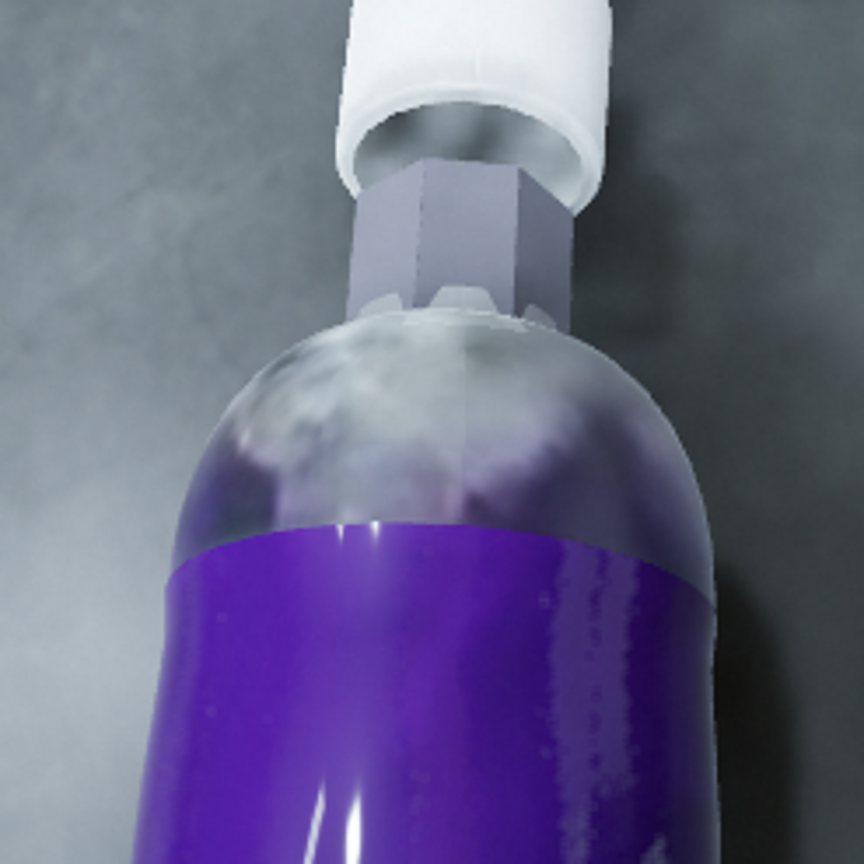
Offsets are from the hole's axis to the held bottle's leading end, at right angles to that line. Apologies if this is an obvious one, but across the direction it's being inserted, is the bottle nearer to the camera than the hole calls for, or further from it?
nearer
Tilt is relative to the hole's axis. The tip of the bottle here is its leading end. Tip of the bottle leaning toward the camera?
No
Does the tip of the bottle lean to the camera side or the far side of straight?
It leans to the far side, by 4°.
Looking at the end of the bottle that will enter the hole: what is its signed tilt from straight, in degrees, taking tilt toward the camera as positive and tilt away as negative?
-4°
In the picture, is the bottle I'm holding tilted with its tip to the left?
Yes
